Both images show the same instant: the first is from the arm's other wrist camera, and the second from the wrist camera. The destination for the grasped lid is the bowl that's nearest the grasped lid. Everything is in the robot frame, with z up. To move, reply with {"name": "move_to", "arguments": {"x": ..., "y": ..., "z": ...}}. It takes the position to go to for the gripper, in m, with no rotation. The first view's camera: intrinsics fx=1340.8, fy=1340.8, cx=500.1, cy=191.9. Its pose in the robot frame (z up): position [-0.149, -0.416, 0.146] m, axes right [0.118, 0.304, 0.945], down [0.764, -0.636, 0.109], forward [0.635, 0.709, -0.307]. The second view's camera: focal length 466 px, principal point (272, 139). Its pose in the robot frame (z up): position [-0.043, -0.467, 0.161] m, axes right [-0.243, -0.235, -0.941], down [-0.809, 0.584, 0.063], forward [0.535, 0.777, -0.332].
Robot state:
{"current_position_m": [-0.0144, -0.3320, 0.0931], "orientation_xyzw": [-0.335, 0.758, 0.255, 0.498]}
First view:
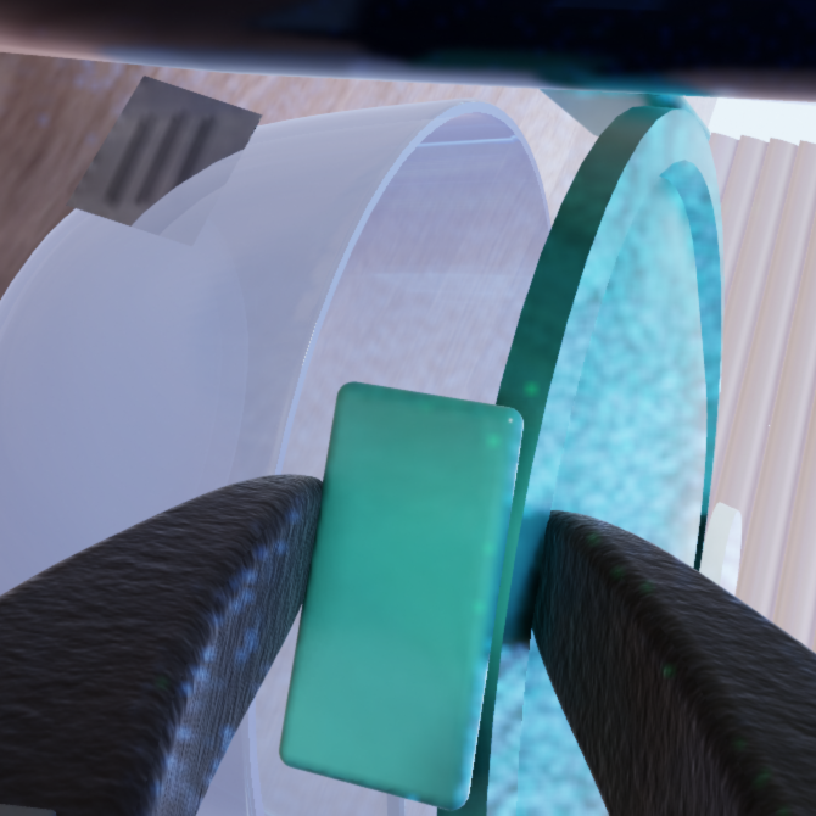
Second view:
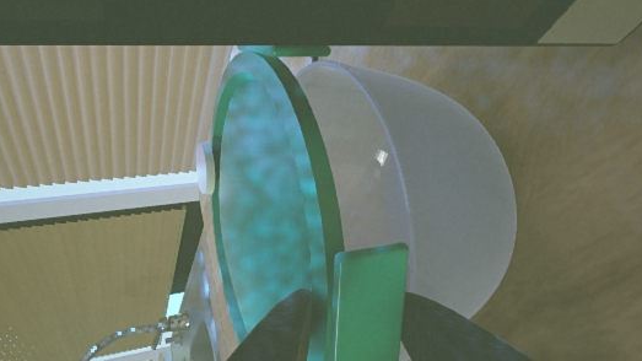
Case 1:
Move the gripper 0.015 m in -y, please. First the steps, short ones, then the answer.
Now at [-0.0144, -0.3320, 0.0931]
Move by [0.0000, -0.0150, 0.0000]
x: -0.0144 + 0.0000 = -0.0144
y: -0.3320 - 0.0150 = -0.3470
z: 0.0931 + 0.0000 = 0.0931
Answer: {"name": "move_to", "arguments": {"x": -0.0144, "y": -0.3470, "z": 0.0931}}
